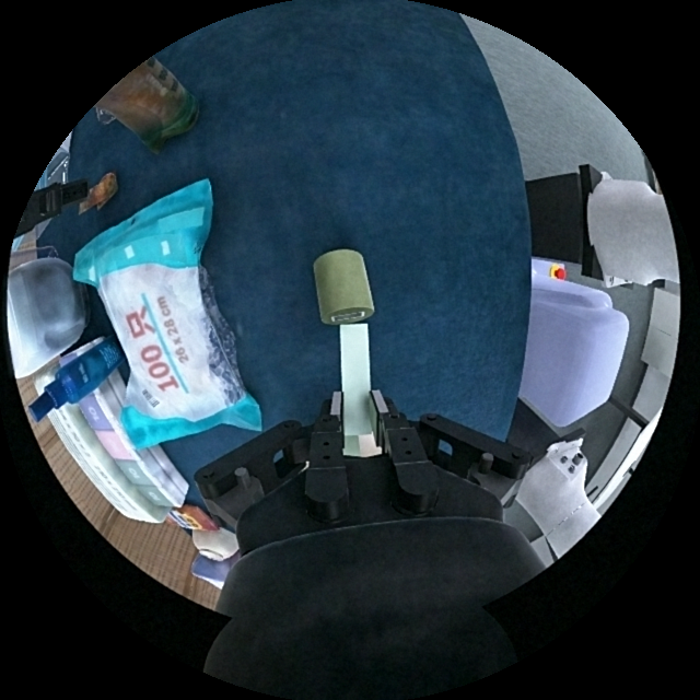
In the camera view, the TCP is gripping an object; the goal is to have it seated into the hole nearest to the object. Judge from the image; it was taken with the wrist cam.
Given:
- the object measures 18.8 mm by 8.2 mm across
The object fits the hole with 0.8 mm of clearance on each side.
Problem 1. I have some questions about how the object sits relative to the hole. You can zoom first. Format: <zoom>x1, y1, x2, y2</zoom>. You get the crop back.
<zoom>290, 260, 460, 430</zoom>
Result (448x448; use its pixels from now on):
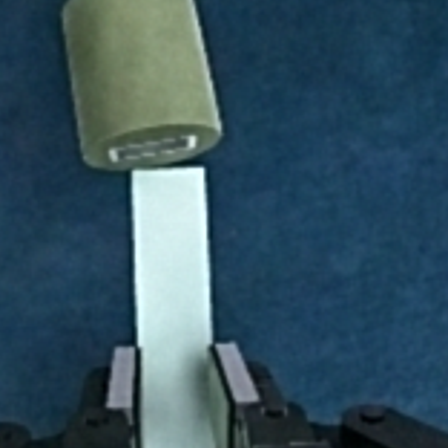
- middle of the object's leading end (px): (167, 172)
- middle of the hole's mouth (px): (152, 148)
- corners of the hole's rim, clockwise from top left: (115, 149), (189, 137), (188, 147), (118, 159)
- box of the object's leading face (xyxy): [132, 168, 203, 177]
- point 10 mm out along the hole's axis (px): (159, 183)
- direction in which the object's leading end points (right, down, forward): [-0.04, -0.99, 0.14]
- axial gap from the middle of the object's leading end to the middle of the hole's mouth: 8.6 mm
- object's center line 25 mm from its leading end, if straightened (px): (184, 264)
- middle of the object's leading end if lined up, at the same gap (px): (158, 178)
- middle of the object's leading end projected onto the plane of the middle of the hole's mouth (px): (161, 142)
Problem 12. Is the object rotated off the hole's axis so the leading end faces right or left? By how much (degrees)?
8° right
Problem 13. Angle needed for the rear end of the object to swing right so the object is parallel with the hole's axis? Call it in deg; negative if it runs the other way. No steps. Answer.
8
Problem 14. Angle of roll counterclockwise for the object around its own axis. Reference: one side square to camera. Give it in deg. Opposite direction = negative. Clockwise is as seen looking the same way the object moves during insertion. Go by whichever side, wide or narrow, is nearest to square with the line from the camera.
-3
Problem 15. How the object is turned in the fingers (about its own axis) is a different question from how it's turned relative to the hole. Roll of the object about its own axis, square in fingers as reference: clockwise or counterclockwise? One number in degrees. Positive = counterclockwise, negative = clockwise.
-1
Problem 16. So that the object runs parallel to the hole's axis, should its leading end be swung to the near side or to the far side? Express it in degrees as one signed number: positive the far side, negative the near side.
0
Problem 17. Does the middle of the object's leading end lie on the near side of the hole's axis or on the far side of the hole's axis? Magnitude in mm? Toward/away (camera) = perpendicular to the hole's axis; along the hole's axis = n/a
Can't tell exactly from this view: somewhere between 13.0 mm to the near side and 1.0 mm to the near side. A closer look or another angle would help.
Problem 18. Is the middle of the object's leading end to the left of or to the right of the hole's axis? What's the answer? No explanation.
right
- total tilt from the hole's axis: 8°
